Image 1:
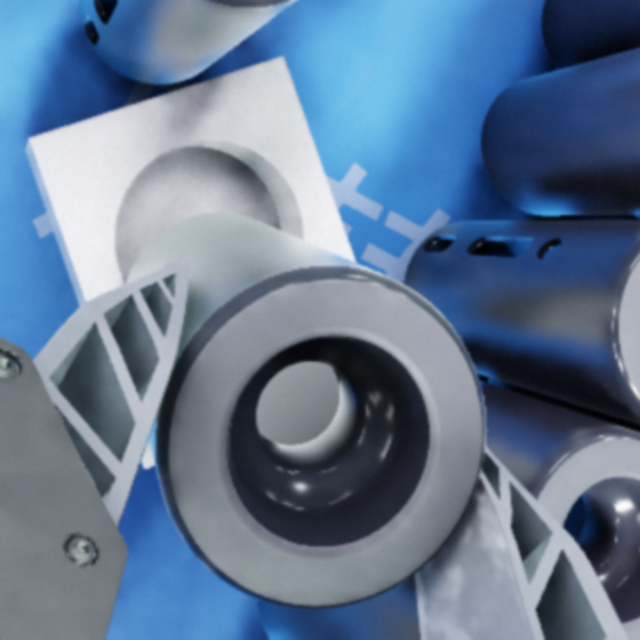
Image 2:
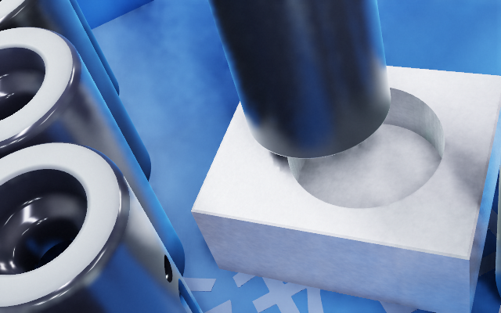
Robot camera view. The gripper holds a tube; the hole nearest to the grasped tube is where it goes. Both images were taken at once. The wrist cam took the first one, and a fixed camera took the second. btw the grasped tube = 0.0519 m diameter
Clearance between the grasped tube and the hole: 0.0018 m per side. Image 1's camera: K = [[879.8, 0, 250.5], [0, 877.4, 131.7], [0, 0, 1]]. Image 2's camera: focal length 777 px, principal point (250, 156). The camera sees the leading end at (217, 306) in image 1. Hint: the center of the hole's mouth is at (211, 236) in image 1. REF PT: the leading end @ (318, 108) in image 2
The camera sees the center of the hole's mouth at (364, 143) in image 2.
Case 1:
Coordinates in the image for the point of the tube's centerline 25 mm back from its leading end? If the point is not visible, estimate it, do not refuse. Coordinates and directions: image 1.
(233, 325)
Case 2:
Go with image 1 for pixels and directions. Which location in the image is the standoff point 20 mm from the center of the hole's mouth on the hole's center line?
(229, 237)
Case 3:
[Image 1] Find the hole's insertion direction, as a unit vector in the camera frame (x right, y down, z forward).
[-0.27, 0.10, 0.96]
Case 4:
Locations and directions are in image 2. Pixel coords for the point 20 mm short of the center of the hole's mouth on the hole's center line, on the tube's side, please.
(357, 106)
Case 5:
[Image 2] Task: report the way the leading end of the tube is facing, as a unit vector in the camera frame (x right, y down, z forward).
[0.23, 0.70, 0.68]
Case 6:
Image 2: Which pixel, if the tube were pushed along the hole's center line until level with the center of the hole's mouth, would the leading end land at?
(321, 123)
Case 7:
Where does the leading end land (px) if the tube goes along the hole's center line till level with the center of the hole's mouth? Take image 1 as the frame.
(210, 303)
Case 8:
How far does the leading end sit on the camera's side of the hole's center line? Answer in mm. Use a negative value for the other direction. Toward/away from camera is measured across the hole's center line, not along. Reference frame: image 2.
-13.4
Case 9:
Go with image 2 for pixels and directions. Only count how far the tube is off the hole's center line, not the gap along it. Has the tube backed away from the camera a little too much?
Yes
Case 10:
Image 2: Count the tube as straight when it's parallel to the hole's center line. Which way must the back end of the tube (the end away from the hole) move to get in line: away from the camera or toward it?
Toward it
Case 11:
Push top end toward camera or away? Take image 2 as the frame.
toward
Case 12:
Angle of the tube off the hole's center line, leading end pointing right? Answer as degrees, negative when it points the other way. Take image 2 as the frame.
0
